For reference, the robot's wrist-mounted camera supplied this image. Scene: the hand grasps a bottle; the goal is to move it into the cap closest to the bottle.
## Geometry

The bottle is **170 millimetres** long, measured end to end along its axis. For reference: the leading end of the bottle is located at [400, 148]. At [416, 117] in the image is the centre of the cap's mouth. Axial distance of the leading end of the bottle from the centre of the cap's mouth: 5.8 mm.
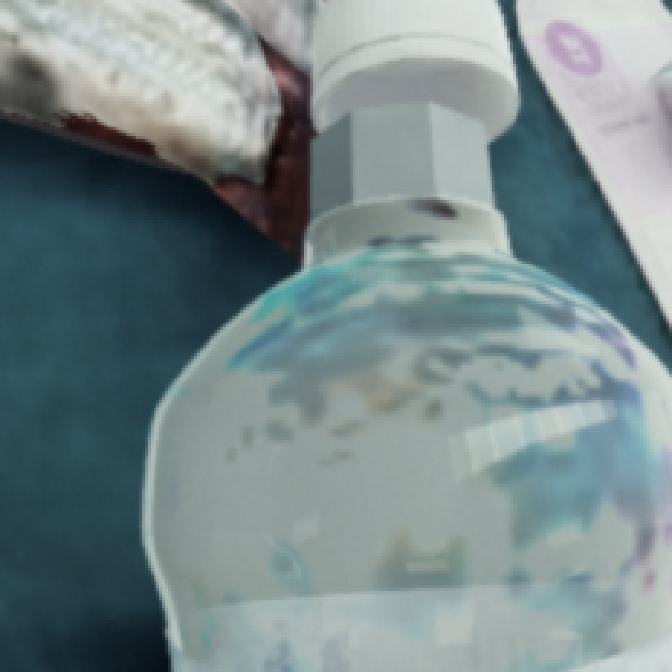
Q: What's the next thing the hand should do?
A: Move the bottle 2.6 mm to the right and 1.7 mm further from the camera. Then push it straight in.

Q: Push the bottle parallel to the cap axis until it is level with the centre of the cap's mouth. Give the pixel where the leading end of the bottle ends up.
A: [397, 113]

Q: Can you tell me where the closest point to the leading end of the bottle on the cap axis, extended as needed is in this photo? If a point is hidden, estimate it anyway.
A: [419, 152]
